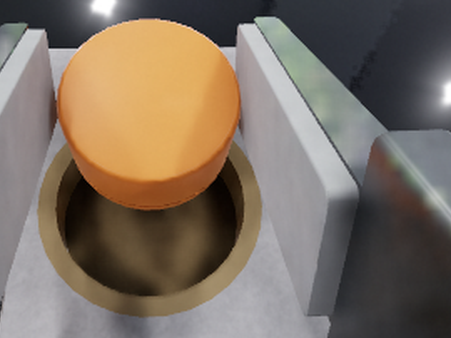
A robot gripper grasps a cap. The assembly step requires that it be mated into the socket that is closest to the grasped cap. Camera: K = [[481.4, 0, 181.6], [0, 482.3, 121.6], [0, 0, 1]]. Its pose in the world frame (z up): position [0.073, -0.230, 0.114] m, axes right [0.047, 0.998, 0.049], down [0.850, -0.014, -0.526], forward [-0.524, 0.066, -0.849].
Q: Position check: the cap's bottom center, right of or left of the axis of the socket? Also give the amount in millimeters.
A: 0 mm
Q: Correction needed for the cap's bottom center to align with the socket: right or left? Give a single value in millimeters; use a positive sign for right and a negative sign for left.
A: 0
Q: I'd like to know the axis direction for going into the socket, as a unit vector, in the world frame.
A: [0.00, 0.00, -1.00]
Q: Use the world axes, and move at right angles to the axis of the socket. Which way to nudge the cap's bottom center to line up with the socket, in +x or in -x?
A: +x
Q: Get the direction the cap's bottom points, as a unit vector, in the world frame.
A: [-0.14, 0.01, -0.99]
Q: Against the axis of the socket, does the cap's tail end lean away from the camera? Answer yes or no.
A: no
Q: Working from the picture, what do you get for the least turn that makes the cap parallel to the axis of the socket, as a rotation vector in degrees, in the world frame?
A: [-1, -8, 0]
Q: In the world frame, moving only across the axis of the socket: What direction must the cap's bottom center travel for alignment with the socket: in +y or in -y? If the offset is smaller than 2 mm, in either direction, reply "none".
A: none
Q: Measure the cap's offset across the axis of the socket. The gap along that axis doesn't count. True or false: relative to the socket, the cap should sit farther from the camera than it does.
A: False
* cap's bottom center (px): (151,132)
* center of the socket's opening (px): (151,198)
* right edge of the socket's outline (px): (244,196)
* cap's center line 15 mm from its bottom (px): (150,99)
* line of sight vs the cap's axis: 22.3°
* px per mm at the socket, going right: 5.0
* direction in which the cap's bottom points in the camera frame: [-0.05, 0.40, 0.92]
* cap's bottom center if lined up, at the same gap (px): (151,189)
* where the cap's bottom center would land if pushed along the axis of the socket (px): (151,143)
